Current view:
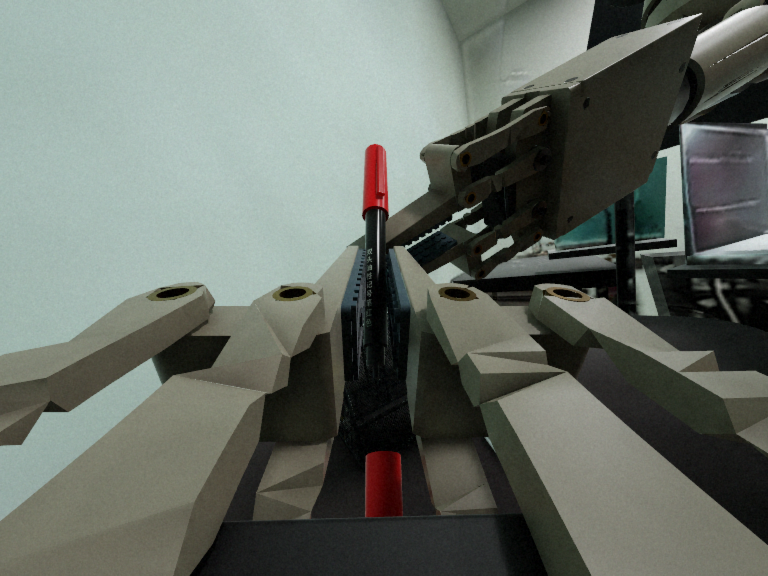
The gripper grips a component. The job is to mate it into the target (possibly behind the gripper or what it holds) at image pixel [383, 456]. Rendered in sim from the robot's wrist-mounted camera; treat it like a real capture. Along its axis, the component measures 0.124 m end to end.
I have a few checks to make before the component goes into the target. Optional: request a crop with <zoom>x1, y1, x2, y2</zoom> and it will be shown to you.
<zoom>260, 240, 500, 480</zoom>
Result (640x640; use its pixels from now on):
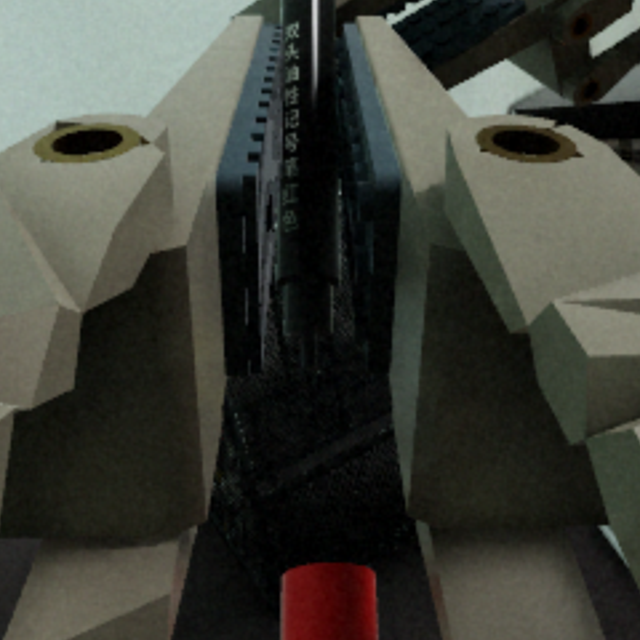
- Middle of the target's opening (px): (328, 577)
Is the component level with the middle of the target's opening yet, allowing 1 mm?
No
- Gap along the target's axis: 24 mm
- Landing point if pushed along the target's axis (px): (307, 583)
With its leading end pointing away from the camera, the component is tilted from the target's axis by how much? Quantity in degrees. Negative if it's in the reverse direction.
22
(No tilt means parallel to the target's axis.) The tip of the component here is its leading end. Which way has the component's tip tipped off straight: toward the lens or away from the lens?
Away from the lens, by 22°.
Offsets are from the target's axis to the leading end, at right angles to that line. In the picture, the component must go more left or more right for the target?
More right
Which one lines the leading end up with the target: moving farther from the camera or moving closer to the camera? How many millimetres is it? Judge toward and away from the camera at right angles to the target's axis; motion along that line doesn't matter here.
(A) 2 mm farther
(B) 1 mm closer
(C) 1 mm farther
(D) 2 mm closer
D
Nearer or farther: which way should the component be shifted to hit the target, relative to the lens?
Nearer
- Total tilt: 22°
